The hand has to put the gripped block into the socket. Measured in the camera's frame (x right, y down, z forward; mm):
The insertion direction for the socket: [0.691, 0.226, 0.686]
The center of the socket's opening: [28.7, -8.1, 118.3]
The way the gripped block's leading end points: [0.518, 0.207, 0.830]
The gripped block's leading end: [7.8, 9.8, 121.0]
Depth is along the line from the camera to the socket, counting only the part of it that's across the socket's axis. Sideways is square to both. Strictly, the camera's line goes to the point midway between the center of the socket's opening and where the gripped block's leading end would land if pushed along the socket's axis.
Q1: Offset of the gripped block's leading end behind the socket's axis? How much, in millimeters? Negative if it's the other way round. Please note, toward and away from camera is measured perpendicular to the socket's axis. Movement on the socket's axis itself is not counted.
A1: 10.2

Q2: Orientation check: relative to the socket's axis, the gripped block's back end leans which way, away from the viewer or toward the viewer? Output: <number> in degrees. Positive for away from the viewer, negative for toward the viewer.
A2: -13

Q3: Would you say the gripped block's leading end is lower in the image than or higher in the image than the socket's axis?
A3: lower
